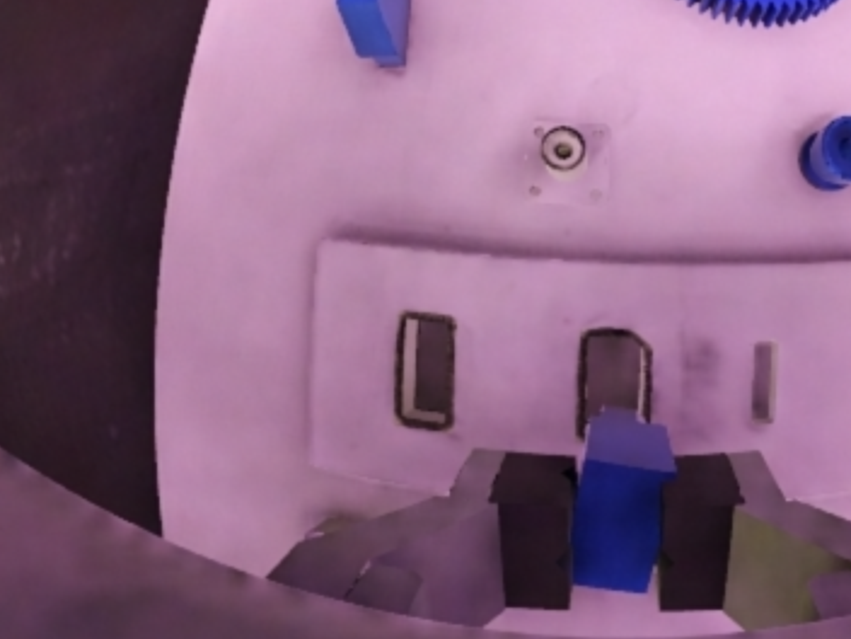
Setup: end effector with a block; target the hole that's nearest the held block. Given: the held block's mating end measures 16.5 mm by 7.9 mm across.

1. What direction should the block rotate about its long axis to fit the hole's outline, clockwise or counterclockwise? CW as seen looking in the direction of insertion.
Counterclockwise

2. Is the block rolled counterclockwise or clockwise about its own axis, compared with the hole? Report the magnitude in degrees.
Clockwise, 7.3°

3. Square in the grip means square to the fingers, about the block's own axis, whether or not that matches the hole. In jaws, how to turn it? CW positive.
-9.0°

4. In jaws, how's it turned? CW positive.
+9.0°

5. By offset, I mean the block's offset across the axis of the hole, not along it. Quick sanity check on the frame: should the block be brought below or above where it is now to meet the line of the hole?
Above

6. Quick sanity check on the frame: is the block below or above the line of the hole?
Below

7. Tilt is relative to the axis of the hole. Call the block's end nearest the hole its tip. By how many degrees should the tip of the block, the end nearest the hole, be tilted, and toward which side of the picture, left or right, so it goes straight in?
1.7° to the left

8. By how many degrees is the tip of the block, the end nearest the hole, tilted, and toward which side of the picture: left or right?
1.7° to the right

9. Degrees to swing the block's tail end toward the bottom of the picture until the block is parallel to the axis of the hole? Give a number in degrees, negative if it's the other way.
-8.9
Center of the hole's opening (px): (614, 387)
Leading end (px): (616, 449)
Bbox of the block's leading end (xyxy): [587, 405, 645, 489]
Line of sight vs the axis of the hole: 11.2°

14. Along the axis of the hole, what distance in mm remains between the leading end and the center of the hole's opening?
Unclear when looking along the axis: roughly 10 to 23 mm. A side view would help.
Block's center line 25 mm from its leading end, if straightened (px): (621, 501)
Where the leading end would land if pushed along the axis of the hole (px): (615, 430)
